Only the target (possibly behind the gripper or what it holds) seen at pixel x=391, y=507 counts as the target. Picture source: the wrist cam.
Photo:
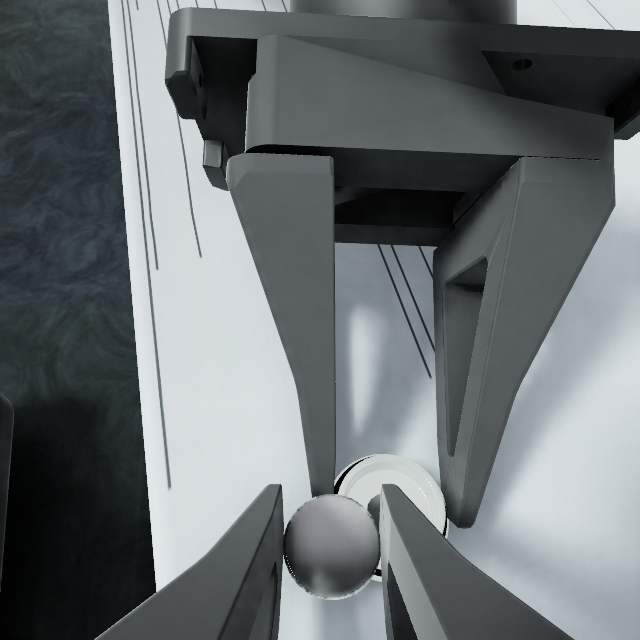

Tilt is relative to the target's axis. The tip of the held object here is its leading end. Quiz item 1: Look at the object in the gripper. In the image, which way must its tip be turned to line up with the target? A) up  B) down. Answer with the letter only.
B
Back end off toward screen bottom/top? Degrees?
Toward screen bottom, 5°
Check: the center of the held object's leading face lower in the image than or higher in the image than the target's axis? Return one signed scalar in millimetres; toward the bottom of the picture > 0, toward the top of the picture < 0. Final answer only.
10
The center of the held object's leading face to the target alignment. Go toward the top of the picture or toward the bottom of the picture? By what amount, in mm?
Up, 10 mm
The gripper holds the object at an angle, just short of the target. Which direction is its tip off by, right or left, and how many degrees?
Right, 4 degrees
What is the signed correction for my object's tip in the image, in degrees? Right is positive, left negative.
-4°
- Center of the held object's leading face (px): (331, 545)
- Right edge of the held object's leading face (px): (380, 546)
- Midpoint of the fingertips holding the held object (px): (331, 508)
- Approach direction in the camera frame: [-0.05, 0.54, 0.84]
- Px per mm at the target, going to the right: 4.3
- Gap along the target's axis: 8 mm
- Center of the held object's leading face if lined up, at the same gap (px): (396, 498)
